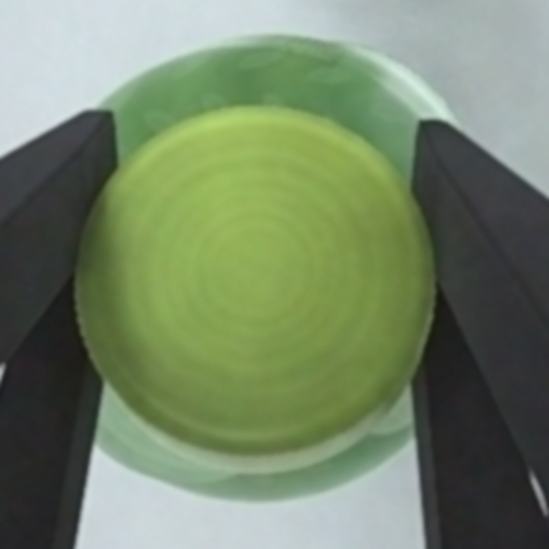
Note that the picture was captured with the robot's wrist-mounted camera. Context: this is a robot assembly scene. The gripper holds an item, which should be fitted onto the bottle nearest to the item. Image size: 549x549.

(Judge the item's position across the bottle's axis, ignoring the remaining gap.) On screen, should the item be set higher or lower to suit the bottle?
lower
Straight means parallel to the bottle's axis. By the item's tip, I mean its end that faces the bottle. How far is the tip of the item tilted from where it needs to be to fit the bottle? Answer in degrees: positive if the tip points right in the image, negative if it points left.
-5°
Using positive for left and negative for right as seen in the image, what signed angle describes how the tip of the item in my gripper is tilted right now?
5°
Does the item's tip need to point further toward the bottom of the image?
No
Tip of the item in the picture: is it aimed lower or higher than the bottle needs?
lower
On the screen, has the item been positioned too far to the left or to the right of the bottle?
It has been positioned too far to the right.
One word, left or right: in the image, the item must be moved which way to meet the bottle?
left
